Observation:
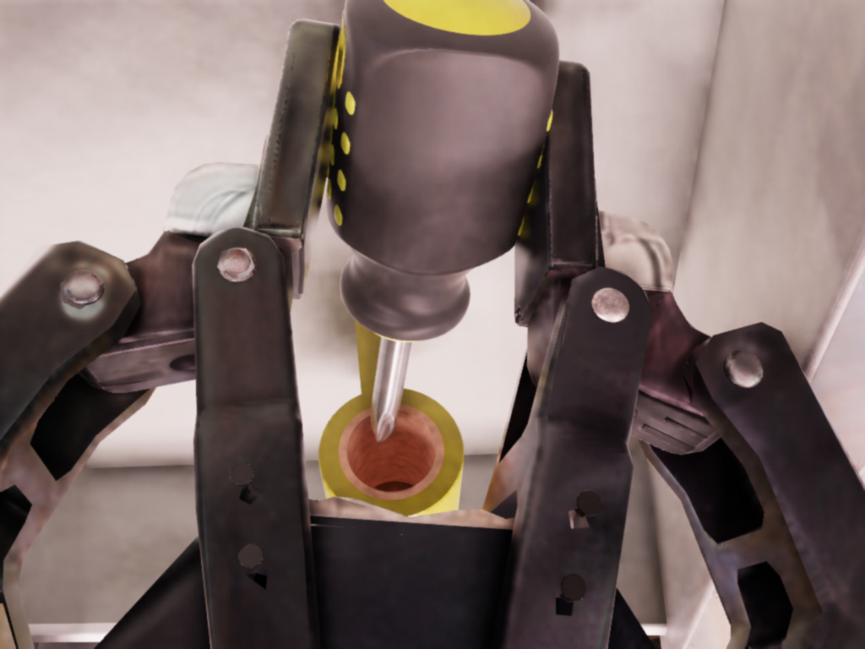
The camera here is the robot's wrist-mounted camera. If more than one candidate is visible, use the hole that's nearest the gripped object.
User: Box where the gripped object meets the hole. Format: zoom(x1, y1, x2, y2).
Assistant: zoom(200, 260, 540, 600)
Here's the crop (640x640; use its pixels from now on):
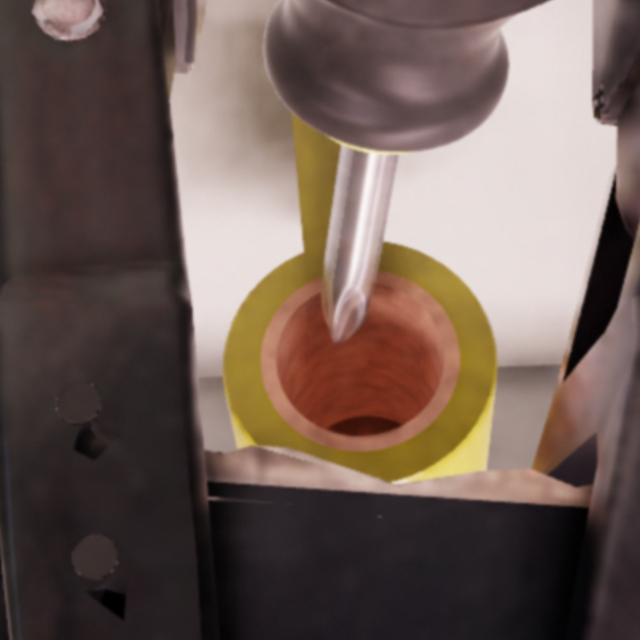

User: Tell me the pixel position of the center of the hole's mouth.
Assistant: [360, 357]

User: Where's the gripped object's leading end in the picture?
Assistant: [338, 339]

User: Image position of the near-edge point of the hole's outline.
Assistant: [365, 436]

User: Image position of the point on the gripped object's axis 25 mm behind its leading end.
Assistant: [363, 191]

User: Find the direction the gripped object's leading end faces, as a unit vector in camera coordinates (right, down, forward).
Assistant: [-0.15, 0.72, 0.67]

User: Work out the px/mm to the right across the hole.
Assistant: 8.6

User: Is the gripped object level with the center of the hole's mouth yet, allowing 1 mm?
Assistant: yes

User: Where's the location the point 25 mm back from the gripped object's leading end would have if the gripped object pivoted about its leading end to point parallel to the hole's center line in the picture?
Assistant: [330, 231]

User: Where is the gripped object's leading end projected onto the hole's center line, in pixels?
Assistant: [360, 355]

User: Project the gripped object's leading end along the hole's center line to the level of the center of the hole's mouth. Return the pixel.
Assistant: [338, 341]

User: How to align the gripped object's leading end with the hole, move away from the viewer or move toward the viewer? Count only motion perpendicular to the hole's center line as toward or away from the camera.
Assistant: toward

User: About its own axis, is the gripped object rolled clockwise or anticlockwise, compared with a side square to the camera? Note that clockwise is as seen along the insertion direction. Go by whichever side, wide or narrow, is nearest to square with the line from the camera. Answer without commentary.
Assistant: anticlockwise

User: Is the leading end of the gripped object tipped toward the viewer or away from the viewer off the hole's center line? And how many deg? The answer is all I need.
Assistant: 12° toward

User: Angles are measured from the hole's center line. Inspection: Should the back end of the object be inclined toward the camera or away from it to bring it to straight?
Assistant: The back end should be inclined 12° toward the camera.

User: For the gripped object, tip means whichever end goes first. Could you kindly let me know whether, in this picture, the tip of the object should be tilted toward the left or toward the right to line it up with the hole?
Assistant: The tip should be tilted toward the right.

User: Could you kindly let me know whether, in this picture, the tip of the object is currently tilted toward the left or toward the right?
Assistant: The tip is tilted toward the left.
